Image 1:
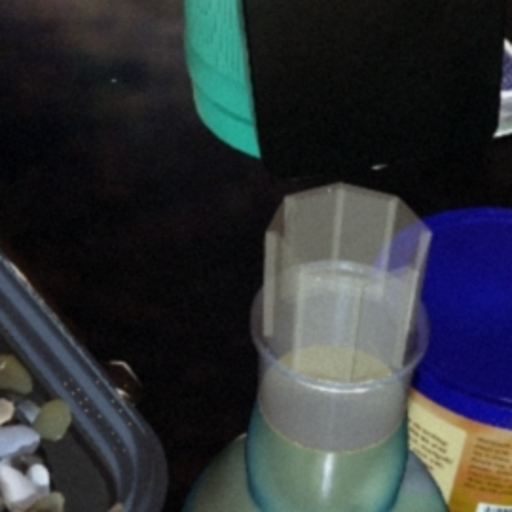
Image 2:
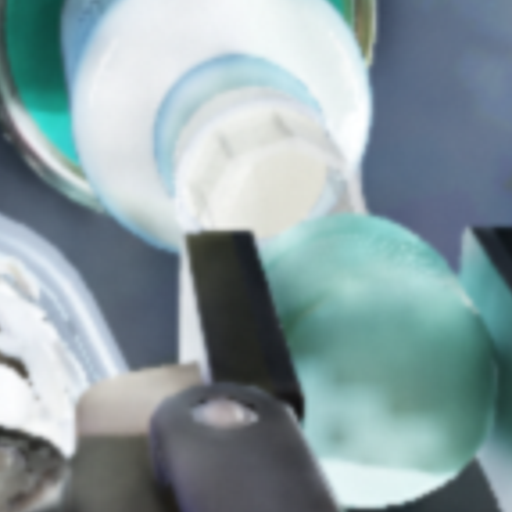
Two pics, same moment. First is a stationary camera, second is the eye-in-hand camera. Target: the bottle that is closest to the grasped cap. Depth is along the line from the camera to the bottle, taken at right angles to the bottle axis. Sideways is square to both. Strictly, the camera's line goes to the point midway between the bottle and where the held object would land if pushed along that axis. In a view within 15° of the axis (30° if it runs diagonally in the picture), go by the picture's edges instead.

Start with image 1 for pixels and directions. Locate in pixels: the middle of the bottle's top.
(350, 232)
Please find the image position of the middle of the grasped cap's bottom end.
(316, 100)
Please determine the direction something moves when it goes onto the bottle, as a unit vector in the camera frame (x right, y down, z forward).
[-0.14, 0.66, 0.74]
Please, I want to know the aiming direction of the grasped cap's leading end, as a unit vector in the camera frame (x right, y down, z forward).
[-0.10, 0.66, 0.74]
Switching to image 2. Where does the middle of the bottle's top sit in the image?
(285, 221)
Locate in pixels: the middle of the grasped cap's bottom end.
(340, 321)
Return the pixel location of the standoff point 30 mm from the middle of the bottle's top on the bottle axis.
(330, 297)
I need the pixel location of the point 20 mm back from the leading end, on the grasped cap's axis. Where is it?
(376, 393)
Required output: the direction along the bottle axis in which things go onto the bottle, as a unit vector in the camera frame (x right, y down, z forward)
[-0.03, -0.31, 0.95]
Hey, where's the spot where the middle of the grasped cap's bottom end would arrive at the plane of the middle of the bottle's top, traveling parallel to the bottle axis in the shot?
(309, 268)
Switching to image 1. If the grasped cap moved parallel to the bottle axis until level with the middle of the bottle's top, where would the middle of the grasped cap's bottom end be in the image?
(307, 251)
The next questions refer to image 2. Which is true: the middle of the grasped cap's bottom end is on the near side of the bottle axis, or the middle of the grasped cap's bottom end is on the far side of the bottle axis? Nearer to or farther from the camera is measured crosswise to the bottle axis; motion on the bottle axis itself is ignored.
far side
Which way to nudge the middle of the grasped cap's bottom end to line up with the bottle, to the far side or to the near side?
near side
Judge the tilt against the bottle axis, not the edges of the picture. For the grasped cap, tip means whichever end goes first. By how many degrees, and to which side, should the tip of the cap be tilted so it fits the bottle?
2° to the left
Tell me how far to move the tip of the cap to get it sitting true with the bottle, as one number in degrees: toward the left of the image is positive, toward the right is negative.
2°
